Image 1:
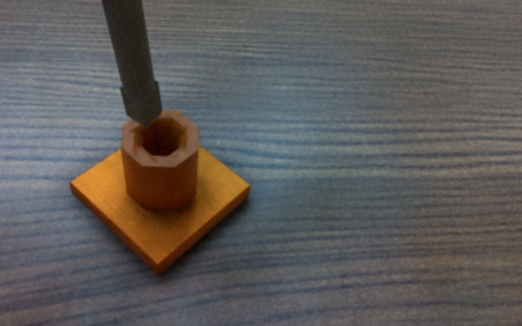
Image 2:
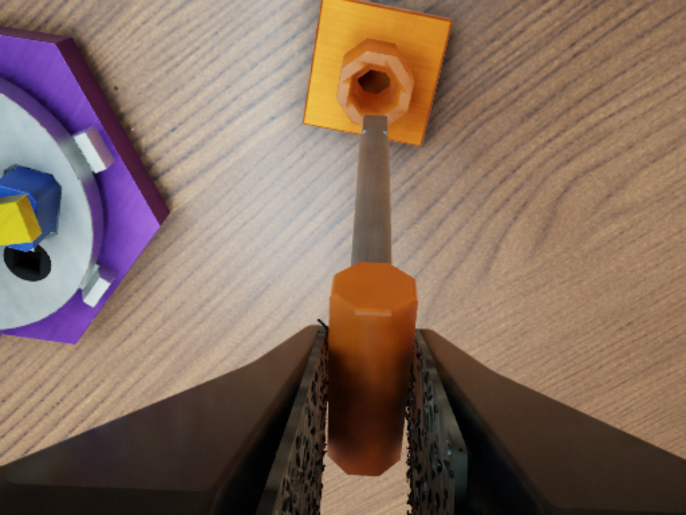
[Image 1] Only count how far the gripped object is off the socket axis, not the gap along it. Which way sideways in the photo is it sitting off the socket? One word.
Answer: left

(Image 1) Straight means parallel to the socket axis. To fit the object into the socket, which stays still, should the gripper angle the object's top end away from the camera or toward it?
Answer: Angle the top end 4 degrees away from the camera.

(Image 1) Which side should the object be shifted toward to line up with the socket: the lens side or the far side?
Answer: the far side

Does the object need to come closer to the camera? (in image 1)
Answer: No.

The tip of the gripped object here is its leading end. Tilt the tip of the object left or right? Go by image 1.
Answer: Left

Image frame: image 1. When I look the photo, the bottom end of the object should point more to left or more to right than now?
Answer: left
